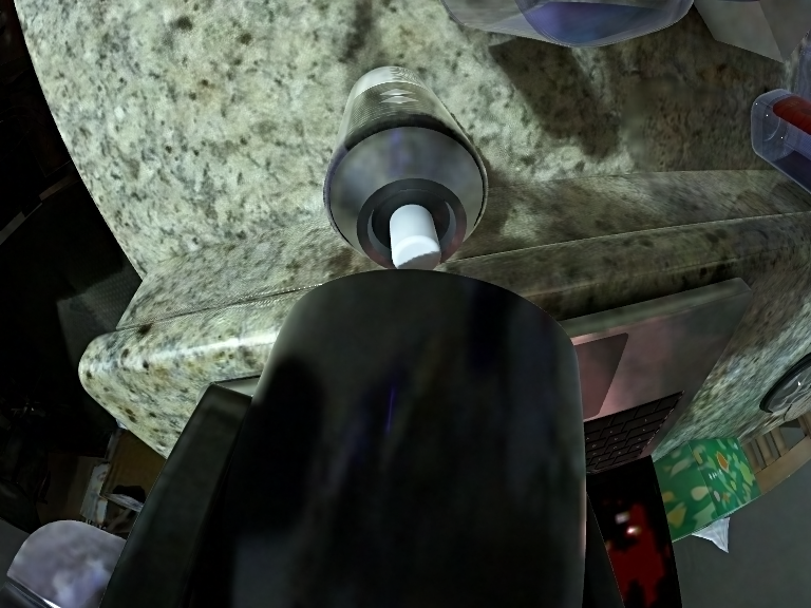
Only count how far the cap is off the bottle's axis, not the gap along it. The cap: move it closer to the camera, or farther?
Farther
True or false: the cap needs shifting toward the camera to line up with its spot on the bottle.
False
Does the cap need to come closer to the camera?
No.
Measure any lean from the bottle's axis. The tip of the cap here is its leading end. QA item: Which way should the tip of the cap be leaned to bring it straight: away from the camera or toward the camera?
The tip should be leaned 4° away from the camera.
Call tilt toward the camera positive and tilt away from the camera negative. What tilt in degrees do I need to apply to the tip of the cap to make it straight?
-4°
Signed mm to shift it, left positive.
-2 mm
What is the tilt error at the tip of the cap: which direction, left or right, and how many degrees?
Right, 14°
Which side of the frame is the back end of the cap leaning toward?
Left
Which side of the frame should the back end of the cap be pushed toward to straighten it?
Right
